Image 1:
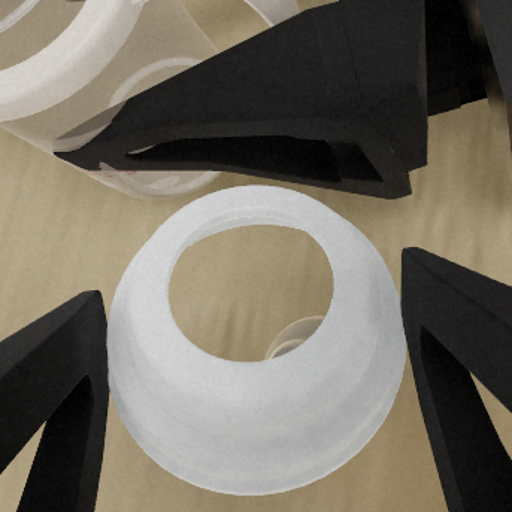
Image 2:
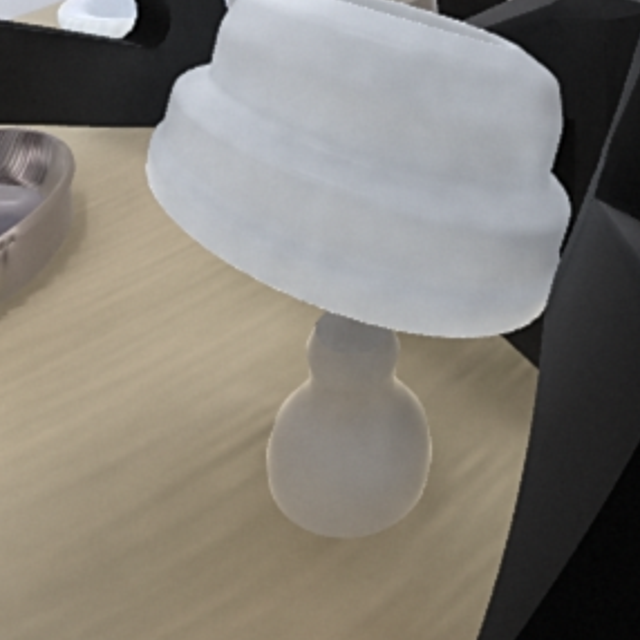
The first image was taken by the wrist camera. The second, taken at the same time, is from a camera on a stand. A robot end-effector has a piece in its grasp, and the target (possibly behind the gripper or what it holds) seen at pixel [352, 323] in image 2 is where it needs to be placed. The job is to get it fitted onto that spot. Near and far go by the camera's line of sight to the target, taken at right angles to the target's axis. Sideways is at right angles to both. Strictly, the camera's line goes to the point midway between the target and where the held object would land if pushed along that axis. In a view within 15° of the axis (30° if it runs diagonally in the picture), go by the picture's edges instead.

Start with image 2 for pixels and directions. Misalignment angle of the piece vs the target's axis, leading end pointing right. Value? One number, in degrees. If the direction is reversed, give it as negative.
-20

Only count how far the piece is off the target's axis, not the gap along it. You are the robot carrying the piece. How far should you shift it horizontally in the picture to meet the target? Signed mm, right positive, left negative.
-0.8 mm

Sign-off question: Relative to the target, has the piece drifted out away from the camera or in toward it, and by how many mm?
Out away from the camera, 6.0 mm

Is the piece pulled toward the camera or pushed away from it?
pushed
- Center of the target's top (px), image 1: (291, 371)
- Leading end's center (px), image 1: (259, 338)
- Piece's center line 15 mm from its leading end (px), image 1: (254, 303)
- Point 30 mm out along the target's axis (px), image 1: (244, 367)
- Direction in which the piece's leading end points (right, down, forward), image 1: [-0.04, 0.57, 0.82]
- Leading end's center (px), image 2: (355, 206)
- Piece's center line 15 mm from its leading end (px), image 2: (389, 86)
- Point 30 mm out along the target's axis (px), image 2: (337, 87)
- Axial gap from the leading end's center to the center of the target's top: 12.8 mm
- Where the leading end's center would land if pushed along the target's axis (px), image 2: (358, 292)
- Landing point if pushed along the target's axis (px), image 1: (277, 342)

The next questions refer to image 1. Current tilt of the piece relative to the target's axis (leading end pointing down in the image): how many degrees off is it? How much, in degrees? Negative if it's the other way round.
17
